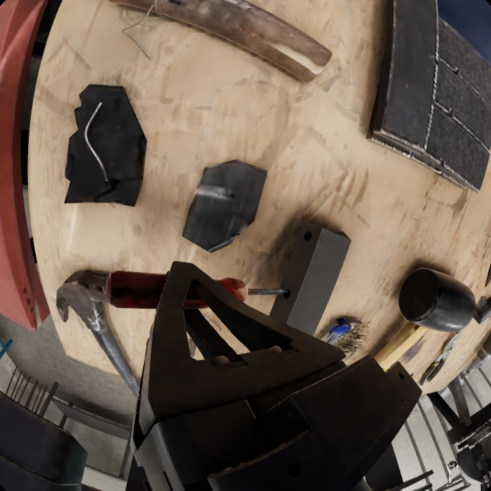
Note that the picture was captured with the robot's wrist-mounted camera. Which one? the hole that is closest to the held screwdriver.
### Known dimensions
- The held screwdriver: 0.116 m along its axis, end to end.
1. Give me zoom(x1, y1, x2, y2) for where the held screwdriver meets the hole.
zoom(240, 230, 340, 330)
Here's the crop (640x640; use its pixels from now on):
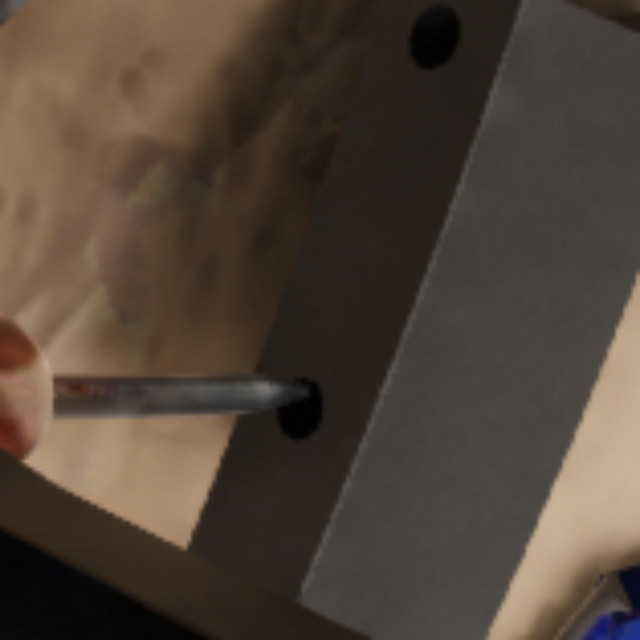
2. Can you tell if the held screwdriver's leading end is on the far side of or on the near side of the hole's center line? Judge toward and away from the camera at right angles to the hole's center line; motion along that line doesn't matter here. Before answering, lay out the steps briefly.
Leading end at x=306, y=391, hole at x=300, y=408
Gap along the axis ≈ 2.8 mm
Pushed straight in, it lands at x=323, y=392
Its miss has a component of 21.4 px to the near side
Scale that way ≈ 6.4 px/mm
Offset = 21.4 / 6.4 = 3.3 mm
So: Near side
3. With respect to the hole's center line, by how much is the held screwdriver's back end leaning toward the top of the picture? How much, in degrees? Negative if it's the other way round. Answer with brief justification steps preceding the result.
Leading end at x=306, y=391
30 mm back along its center line: x=99, y=396
If it were straight, that would be at x=93, y=370
The difference has a component of 25.5 px toward the bottom of the picture
At about 10.27 px/mm, that's 25.5 / 10.27 = 2.5 mm
Its back end leans asin(2.5 / 30) = 5° that way, so its leading end points toward the top of the picture
So: -5
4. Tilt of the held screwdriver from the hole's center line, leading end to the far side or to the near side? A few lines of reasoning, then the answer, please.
If it were straight, the held screwdriver would be seen about 44° from end-on
It's seen about 42° from end-on
Its back end leans 44 - 42 = 2° to the near side, so its leading end points to the far side
So: Far side
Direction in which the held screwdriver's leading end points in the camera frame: [0.79, 0.11, 0.60]
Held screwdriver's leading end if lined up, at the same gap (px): x=282, y=407
